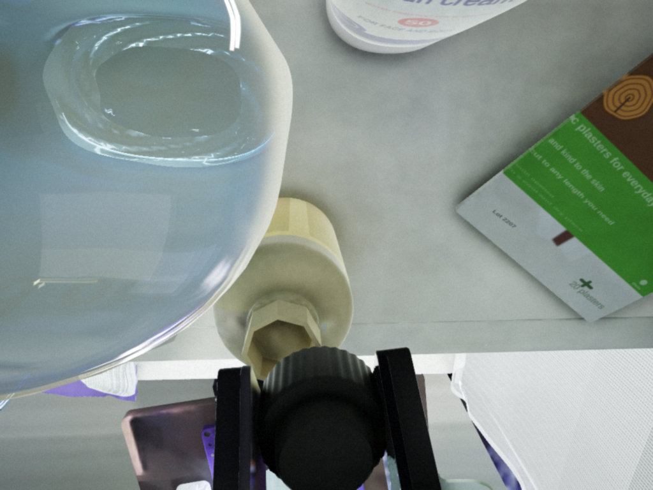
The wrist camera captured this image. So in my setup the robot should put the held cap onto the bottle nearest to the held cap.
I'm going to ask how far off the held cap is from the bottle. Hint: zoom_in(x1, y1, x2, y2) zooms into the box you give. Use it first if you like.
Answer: zoom_in(200, 220, 470, 490)
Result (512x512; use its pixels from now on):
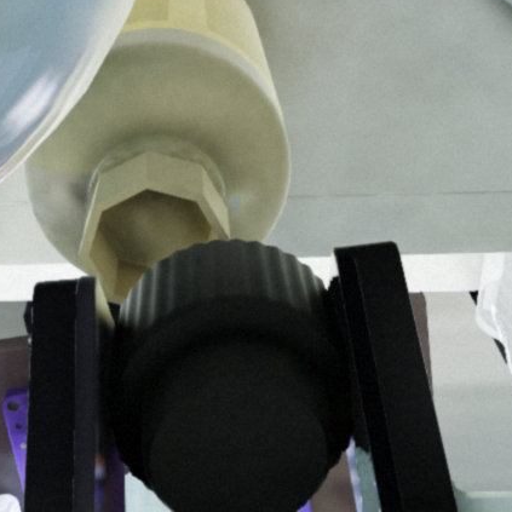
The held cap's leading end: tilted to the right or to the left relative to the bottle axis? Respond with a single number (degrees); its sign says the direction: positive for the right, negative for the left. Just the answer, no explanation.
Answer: 0
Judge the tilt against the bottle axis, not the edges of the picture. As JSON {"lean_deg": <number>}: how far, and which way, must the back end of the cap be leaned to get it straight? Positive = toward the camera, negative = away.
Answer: {"lean_deg": -2}
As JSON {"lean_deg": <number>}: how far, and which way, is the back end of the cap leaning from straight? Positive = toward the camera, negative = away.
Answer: {"lean_deg": 2}
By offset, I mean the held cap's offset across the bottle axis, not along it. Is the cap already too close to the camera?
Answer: Yes
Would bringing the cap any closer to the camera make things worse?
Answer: Yes
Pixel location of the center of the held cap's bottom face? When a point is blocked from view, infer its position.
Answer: [228, 340]
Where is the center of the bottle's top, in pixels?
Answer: [154, 248]
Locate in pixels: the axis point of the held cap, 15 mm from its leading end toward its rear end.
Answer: [234, 422]
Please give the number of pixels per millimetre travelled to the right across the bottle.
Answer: 6.9
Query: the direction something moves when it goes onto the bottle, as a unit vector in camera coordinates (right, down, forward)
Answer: [-0.06, -0.29, 0.95]
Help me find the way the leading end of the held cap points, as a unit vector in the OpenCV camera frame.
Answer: [-0.06, -0.26, 0.96]
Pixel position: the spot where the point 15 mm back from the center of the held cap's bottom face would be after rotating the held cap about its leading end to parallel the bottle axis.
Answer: [234, 425]
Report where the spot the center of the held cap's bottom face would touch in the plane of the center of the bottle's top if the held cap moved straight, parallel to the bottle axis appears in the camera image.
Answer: [219, 233]
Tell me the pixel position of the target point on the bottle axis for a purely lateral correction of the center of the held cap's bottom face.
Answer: [148, 359]
